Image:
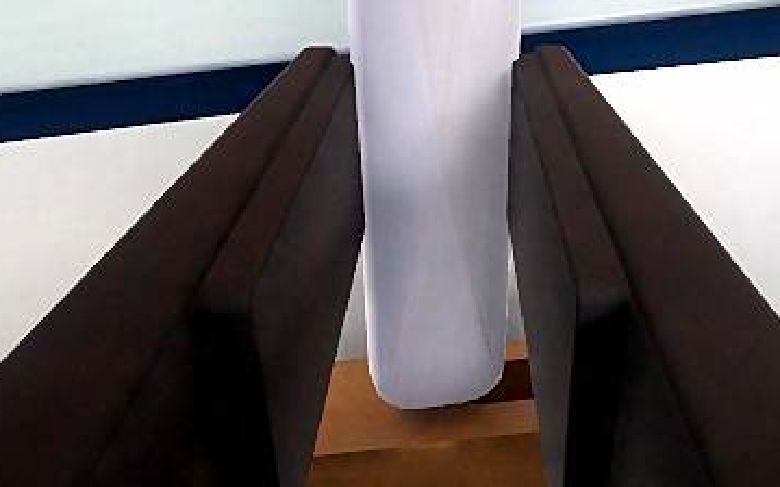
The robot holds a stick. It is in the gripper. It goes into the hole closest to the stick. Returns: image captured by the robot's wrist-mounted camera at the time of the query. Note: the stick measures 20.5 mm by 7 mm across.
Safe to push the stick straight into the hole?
Not yet. Swing the stick's back end 7° left and 12° away from the camera, pivoting on its leading end. Turn it 8° clockwise, as seen from its back end. Move the stick 15.0 mm right and 1.6 mm away from the camera. Then push it straight in.
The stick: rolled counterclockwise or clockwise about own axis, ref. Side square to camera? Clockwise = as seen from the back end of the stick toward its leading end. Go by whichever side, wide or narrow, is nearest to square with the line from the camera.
Counterclockwise
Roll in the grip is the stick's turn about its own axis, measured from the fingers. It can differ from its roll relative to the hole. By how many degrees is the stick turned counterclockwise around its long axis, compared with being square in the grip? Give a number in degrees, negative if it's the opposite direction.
7
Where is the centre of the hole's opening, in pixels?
(532,377)
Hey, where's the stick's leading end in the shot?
(438,392)
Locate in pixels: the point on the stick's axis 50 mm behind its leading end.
(436,98)
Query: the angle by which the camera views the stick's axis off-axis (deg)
39°
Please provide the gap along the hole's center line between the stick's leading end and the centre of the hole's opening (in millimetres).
1.1 mm
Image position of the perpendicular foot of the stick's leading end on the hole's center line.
(531,370)
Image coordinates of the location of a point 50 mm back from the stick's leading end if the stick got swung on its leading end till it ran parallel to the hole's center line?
(395,78)
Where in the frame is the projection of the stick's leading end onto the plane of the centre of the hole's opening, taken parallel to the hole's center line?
(439,398)
